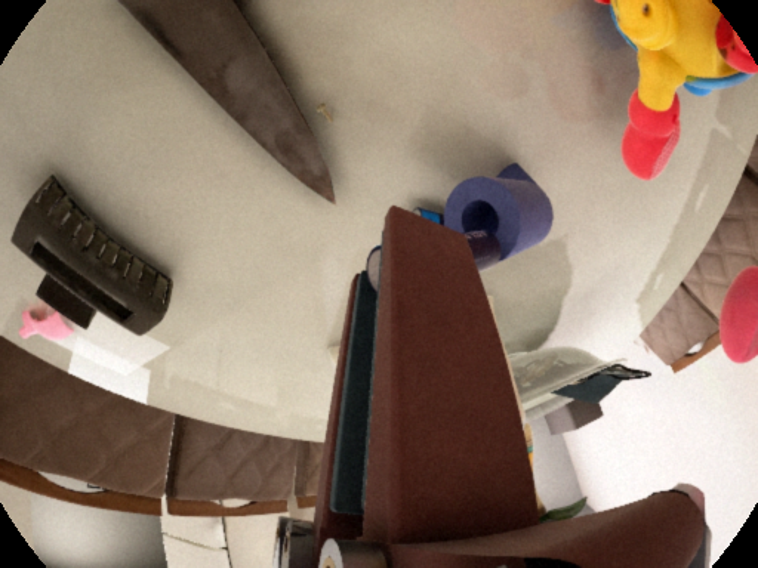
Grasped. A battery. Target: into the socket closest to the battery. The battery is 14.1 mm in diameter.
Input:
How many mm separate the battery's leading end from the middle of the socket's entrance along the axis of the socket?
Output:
7.3 mm
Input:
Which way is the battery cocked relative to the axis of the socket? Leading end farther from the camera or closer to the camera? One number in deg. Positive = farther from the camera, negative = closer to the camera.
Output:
-1
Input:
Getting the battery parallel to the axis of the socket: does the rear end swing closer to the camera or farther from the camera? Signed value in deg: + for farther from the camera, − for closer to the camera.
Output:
-1
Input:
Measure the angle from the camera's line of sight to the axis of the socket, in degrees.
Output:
29
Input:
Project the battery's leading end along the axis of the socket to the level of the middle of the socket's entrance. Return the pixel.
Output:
(493, 246)
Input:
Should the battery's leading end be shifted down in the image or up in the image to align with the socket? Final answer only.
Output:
Up
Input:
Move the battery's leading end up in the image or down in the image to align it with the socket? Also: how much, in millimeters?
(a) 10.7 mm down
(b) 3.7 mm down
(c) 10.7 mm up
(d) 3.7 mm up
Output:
c
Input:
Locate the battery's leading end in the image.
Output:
(484, 249)
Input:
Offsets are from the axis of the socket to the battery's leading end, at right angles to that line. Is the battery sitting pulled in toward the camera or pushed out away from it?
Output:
Pulled in toward the camera, 2.9 mm.
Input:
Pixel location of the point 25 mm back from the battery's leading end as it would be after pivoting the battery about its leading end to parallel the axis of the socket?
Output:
(445, 263)
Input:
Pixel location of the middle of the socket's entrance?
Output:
(479, 221)
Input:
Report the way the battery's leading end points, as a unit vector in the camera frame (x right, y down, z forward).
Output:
[0.76, -0.20, 0.62]
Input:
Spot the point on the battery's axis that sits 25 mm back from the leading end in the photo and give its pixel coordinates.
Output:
(443, 259)
